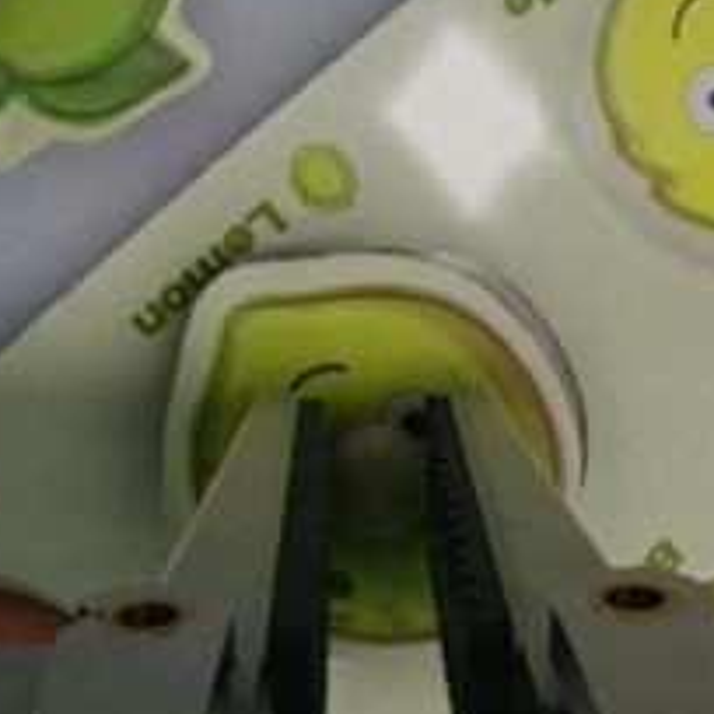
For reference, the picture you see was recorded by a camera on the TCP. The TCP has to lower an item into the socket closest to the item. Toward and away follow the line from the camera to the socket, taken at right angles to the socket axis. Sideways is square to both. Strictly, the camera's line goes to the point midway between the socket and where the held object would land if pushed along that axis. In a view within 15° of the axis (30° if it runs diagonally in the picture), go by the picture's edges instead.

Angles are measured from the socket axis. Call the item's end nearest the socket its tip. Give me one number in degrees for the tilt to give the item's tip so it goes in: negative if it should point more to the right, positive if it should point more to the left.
+6°

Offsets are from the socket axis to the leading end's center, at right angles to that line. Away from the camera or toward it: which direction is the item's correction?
Away from the camera.

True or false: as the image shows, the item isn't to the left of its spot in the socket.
False

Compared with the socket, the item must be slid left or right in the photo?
Right
